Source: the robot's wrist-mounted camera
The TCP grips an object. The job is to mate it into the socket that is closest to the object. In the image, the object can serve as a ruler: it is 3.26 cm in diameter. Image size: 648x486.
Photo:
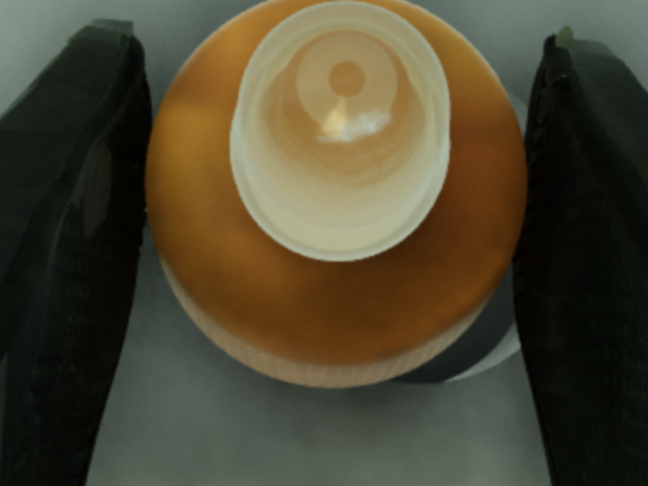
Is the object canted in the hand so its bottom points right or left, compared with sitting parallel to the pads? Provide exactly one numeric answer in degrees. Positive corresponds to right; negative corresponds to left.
+1.9

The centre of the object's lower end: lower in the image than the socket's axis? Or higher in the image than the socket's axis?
lower

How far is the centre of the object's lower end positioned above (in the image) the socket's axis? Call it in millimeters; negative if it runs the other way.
-1

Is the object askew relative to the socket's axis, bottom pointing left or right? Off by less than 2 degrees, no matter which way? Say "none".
none
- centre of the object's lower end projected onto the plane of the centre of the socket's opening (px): [329, 225]

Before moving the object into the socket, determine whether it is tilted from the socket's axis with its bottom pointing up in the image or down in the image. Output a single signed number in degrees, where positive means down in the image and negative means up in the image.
+1.3
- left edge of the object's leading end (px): [153, 199]
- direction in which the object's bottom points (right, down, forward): [-0.01, 0.35, 0.94]
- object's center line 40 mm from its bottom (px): [338, 86]
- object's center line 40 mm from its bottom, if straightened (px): [346, 101]

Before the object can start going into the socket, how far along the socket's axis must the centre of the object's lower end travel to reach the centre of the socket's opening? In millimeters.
Unclear when looking along the axis: roughly 9 to 24 mm. A look from the side would settle it.
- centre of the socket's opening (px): [416, 214]
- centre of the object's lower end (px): [333, 199]
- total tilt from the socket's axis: 1.5 degrees
